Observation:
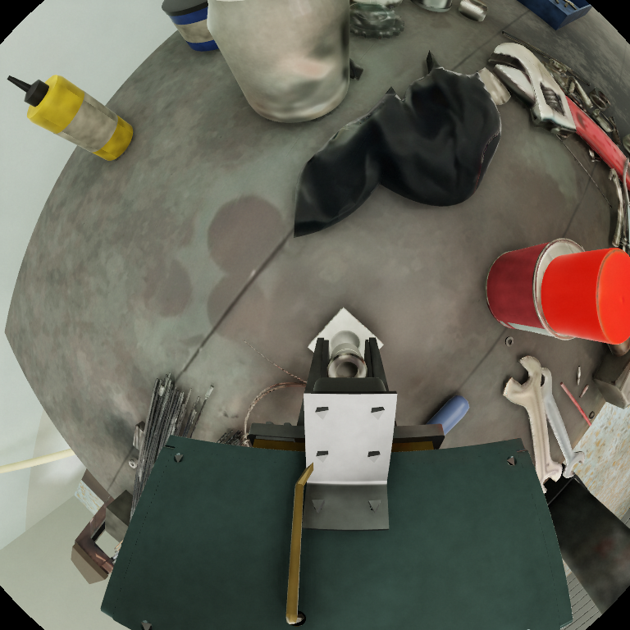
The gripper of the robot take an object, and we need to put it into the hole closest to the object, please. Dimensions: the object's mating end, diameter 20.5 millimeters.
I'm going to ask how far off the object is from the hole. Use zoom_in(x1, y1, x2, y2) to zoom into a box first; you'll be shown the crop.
zoom_in(280, 300, 380, 400)
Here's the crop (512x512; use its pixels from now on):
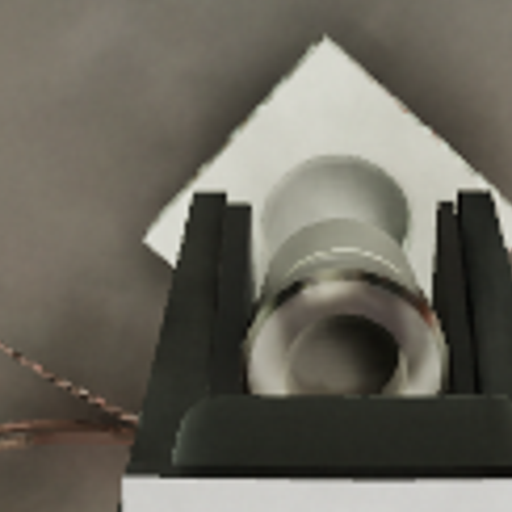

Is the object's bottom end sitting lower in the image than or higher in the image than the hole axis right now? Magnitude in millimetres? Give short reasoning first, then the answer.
Leading end at (339, 294), hole at (336, 229)
Gap along the axis ≈ 30.0 mm
Pushed straight in, it lands at (337, 252)
Its miss has a component of 22.2 px down in the image
Scale that way ≈ 6.46 px/mm
Offset = 22.2 / 6.46 = 3.4 mm
Answer: lower, 3.4 mm
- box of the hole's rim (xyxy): [259, 154, 412, 304]
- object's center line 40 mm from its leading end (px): (347, 363)
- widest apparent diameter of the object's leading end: 154 px
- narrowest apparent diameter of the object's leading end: 149 px
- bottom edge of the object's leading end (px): (338, 369)
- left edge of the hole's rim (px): (258, 229)
